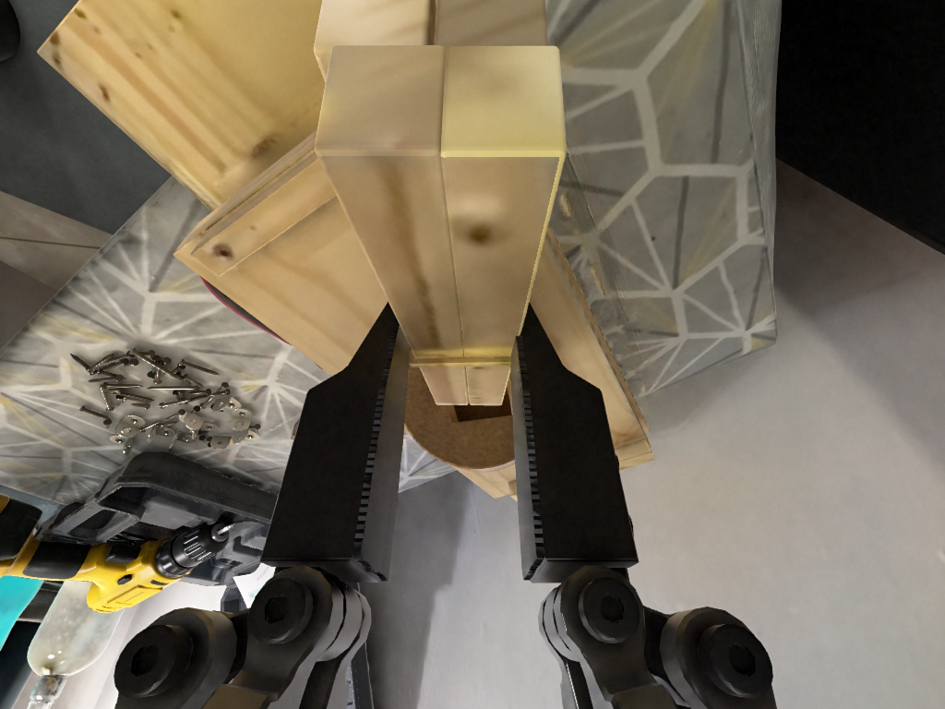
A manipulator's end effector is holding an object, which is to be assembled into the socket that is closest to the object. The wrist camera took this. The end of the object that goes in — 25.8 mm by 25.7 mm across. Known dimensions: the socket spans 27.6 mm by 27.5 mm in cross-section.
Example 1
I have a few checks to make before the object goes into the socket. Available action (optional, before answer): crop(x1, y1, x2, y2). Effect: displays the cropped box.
crop(370, 220, 600, 450)
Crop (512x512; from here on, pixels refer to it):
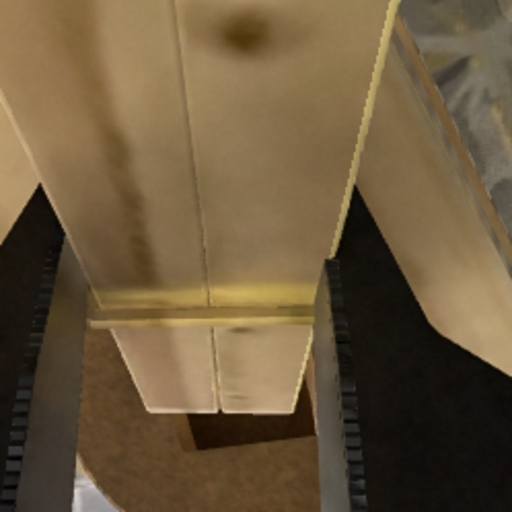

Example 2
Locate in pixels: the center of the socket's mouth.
(236, 367)

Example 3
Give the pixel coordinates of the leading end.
(214, 335)

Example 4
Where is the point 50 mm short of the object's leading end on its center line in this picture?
(202, 209)

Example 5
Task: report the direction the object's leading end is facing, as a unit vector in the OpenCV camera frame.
[0.01, 0.32, 0.95]

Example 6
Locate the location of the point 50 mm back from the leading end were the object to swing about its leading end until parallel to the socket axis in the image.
(172, 215)

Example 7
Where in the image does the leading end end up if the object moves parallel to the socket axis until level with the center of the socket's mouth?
(222, 358)

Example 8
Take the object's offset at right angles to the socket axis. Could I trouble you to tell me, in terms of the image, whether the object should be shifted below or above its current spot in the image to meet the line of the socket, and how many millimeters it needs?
Below, 2 mm

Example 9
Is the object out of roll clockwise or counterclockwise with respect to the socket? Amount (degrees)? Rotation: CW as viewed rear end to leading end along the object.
Clockwise, 7 degrees

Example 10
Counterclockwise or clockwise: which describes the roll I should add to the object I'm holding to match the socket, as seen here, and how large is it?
Counterclockwise, 7°.

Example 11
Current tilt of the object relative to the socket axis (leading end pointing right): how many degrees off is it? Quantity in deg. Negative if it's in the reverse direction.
-4

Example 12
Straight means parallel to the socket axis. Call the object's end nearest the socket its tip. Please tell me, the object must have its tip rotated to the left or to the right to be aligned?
To the right.

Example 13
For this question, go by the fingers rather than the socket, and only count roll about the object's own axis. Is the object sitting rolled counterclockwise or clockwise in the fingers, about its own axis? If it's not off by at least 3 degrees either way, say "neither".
neither
